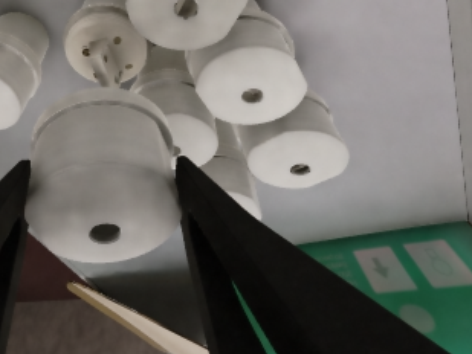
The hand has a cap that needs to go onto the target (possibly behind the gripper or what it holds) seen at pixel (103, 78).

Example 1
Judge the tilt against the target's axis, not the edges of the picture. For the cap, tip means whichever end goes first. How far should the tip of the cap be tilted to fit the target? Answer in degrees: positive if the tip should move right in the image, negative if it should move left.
+10°

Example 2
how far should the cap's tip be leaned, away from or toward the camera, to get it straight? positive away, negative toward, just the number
-7°

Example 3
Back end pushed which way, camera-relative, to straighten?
Away from the camera.

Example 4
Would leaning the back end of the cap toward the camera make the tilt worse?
Yes

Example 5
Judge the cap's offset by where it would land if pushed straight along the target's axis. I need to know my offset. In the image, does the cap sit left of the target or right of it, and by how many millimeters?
Right of it, 4 mm
